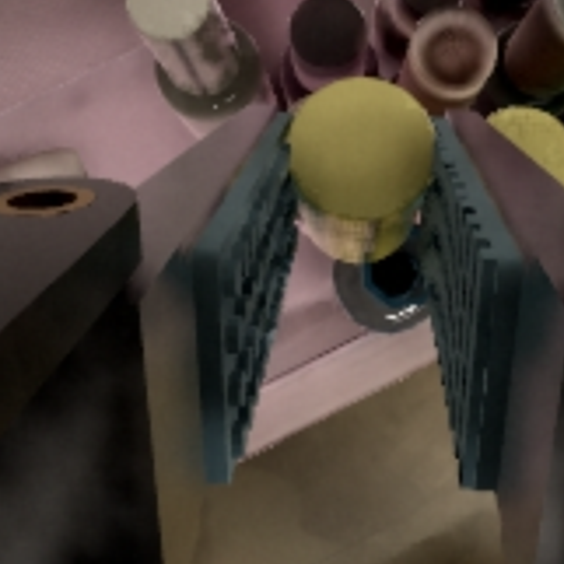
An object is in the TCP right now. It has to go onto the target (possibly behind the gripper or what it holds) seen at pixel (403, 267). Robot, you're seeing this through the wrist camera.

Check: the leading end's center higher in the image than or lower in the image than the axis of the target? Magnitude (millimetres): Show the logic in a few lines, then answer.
Leading end at (358, 207), target at (403, 267)
Gap along the axis ≈ 5.8 mm
Pushed straight on, it lands at (358, 211)
Its miss has a component of 56.1 px up in the image
Scale that way ≈ 5.23 px/mm
Offset = 56.1 / 5.23 = 10.7 mm
Final answer: Higher, 10.7 mm
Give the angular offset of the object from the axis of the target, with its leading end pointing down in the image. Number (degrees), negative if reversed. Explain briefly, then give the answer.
Leading end at (358, 207)
30 mm back along its center line: (361, 158)
If it were straight, that would be at (363, 179)
The difference has a component of 21.3 px up in the image
At about 6.99 px/mm, that's 21.3 / 6.99 = 3.0 mm
Its tail end leans asin(3.0 / 30) = 6° that way, so its leading end points down in the image
Final answer: +6
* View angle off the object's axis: 13 deg
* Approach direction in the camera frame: [-0.04, 0.06, 1.00]
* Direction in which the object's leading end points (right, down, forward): [-0.04, 0.16, 0.99]
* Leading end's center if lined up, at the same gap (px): (405, 265)
